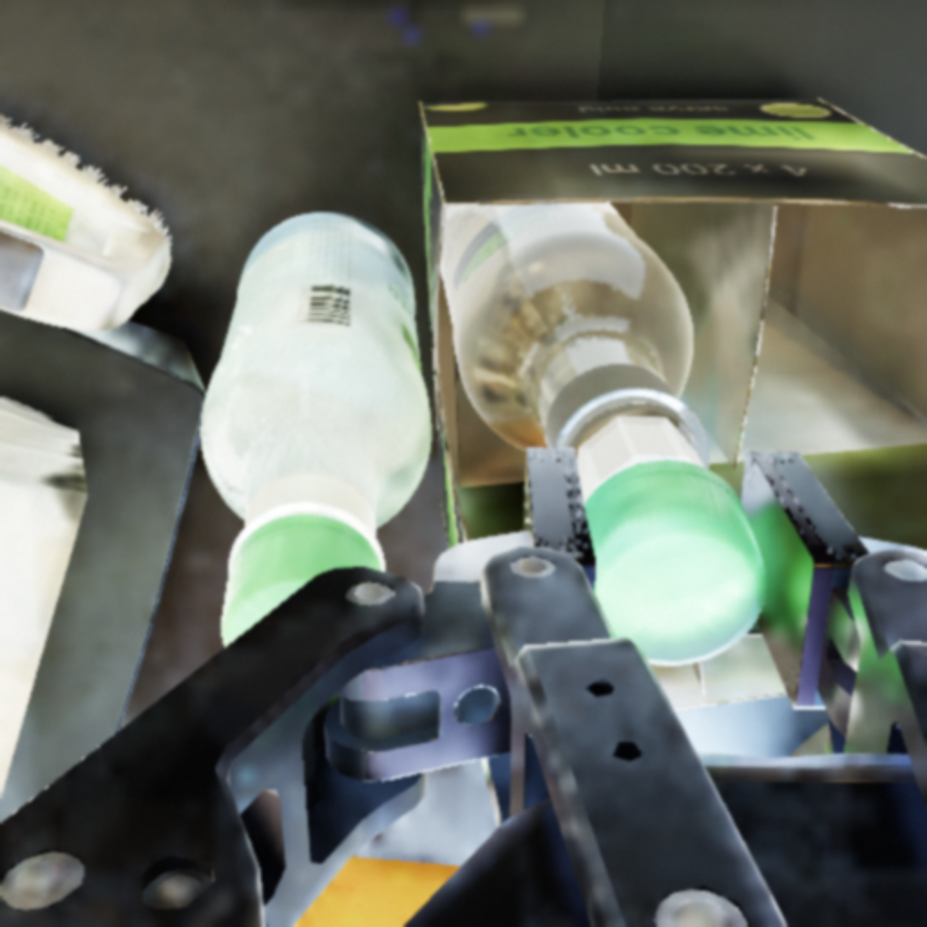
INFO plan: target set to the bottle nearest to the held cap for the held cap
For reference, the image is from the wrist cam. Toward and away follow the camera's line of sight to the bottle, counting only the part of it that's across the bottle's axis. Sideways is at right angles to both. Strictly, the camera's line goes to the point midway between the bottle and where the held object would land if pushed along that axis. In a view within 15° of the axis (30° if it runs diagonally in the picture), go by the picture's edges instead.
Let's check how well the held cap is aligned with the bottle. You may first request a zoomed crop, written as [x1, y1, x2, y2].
[560, 390, 860, 690]
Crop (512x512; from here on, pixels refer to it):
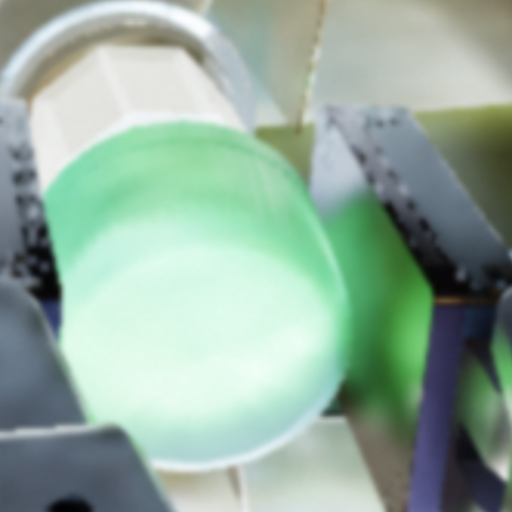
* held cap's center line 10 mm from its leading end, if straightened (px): (199, 306)
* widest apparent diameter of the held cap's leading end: 292 px
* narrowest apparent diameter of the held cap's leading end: 239 px
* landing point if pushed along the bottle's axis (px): (164, 230)
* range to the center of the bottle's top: 17.2 cm
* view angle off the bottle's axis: 33 degrees
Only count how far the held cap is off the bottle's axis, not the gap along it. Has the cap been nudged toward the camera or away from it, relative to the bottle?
Away from it
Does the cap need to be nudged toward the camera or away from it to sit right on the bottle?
Toward it
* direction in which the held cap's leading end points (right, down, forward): [0.02, -0.49, 0.87]
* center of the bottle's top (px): (158, 208)
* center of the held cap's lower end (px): (171, 244)
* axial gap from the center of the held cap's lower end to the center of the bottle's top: 2.5 mm
